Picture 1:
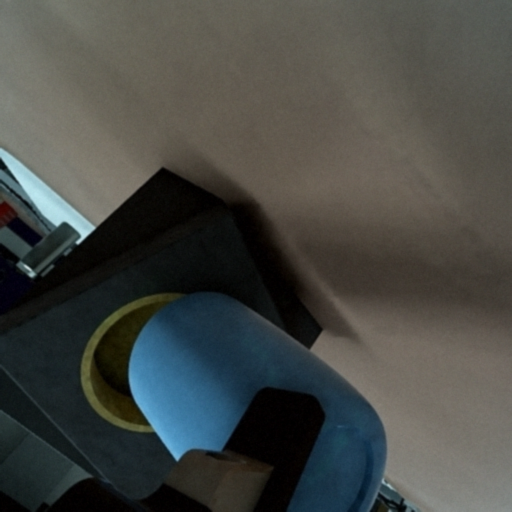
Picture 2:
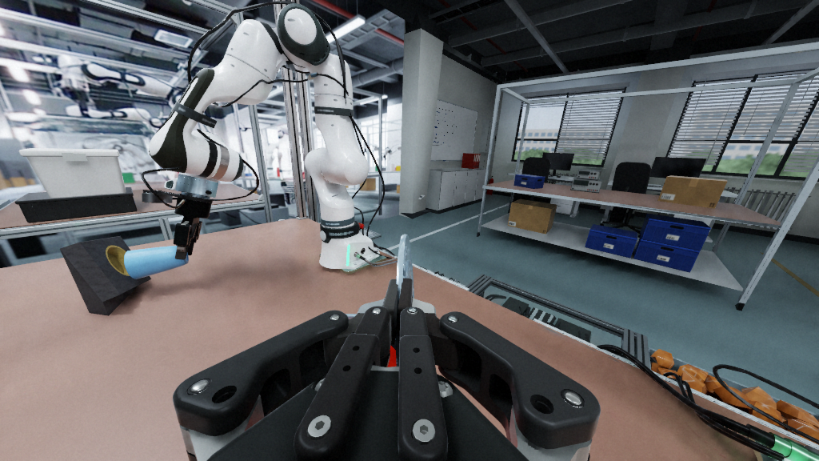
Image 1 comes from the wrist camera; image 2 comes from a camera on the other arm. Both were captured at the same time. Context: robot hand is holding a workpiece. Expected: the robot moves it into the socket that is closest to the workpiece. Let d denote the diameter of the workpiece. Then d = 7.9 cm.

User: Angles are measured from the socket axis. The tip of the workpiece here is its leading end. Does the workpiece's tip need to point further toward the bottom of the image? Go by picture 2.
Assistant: Yes
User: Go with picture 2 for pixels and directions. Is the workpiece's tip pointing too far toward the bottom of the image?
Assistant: No
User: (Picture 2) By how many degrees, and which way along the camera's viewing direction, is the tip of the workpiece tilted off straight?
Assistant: 3.2° toward the camera
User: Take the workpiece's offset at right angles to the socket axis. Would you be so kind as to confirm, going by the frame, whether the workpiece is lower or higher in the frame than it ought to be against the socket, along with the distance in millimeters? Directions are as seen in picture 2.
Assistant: Lower, 20 mm
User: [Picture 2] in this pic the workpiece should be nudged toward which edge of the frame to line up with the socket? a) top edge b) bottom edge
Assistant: a
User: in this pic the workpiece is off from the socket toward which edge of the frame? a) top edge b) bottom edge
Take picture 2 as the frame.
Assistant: b
